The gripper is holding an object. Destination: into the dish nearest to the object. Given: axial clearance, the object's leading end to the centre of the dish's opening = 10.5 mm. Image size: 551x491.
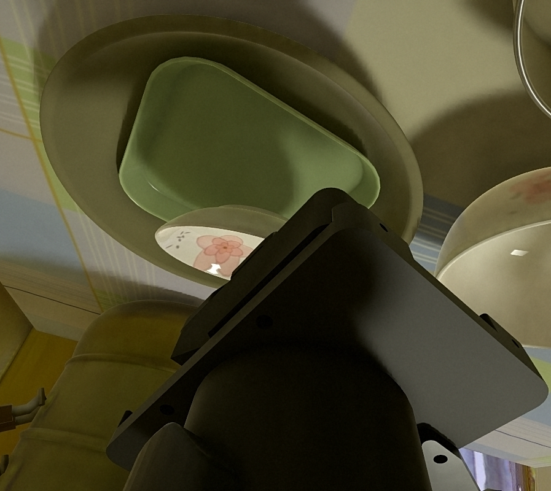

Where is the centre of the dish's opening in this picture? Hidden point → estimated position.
(228, 207)
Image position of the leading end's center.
(257, 226)
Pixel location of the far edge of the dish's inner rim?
(208, 284)
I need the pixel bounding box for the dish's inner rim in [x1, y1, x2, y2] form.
[49, 30, 410, 295]
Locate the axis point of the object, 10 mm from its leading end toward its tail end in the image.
(253, 243)
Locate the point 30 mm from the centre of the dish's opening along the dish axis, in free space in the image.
(213, 249)
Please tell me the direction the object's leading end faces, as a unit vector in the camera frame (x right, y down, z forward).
[0.22, -0.92, 0.32]
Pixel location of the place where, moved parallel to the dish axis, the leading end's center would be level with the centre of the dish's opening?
(261, 212)
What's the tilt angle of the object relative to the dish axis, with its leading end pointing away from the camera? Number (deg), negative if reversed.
-16
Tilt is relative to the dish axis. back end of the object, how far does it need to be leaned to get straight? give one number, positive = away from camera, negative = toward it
-16°
